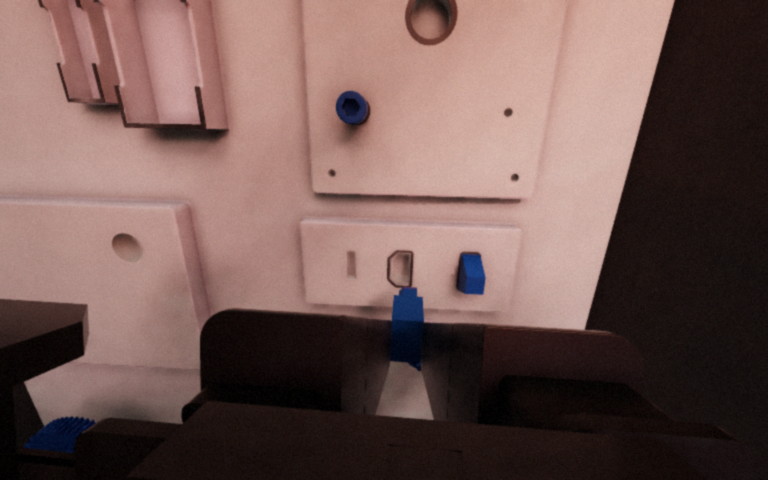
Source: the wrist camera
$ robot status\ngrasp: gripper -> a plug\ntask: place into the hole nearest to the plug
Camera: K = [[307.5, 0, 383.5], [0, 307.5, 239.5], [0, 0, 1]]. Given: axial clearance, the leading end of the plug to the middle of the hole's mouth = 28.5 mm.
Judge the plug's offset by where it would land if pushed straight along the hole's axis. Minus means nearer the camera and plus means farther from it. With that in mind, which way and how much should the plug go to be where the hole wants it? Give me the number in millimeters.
-4 mm
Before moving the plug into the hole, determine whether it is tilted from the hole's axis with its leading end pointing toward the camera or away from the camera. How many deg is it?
Toward, 5 degrees
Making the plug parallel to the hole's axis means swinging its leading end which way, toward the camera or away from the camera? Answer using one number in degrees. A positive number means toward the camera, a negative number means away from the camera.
-5
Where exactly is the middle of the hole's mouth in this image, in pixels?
(399, 269)
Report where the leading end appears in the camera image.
(407, 302)
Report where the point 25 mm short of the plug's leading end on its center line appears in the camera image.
(406, 340)
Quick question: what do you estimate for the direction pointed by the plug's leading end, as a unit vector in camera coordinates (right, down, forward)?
[0.08, -0.41, 0.91]
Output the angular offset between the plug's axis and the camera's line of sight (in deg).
36 degrees
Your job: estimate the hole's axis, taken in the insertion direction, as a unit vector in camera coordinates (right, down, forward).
[0.06, -0.33, 0.94]
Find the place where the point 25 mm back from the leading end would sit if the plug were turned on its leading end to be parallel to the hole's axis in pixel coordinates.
(408, 335)
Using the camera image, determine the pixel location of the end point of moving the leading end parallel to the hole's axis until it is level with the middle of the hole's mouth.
(406, 275)
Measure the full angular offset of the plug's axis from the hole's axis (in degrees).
6 degrees
